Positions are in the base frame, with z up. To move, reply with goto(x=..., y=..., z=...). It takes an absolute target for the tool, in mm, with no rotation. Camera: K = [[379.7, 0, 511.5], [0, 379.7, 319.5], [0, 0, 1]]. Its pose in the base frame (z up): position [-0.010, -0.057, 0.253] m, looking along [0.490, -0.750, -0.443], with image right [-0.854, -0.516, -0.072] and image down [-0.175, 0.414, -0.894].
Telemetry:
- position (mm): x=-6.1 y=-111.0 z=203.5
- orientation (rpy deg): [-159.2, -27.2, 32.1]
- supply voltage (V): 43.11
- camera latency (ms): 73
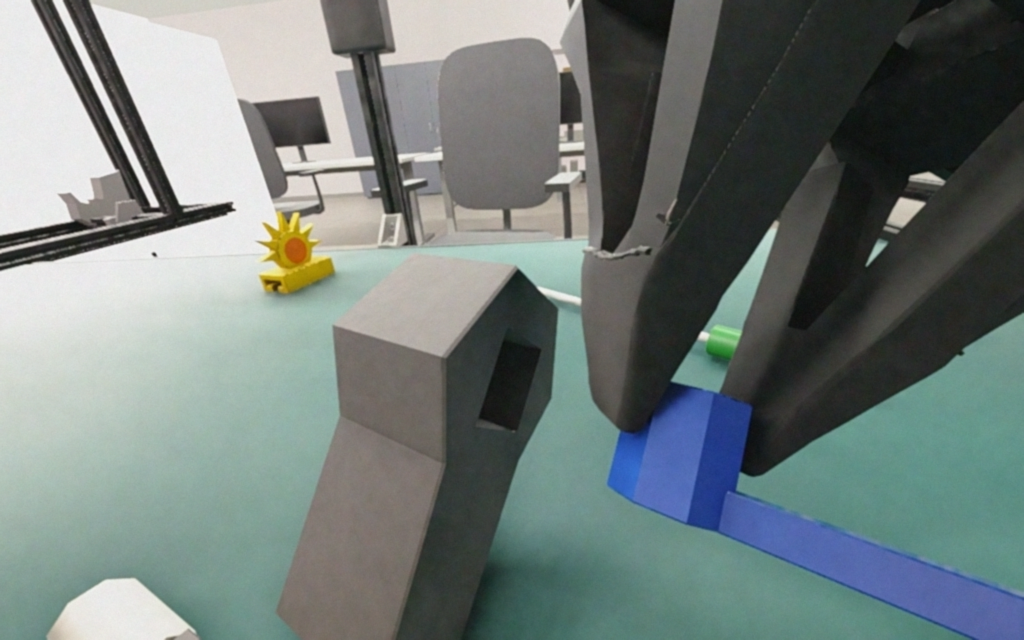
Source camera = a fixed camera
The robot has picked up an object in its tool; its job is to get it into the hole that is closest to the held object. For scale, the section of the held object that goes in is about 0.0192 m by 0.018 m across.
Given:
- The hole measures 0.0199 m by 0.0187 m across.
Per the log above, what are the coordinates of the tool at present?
x=-6.1 y=-111.0 z=203.5
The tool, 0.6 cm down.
goto(x=-6.1, y=-111.0, z=197.5)
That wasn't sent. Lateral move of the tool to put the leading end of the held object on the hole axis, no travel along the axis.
goto(x=-6.1, y=-112.6, z=205.2)
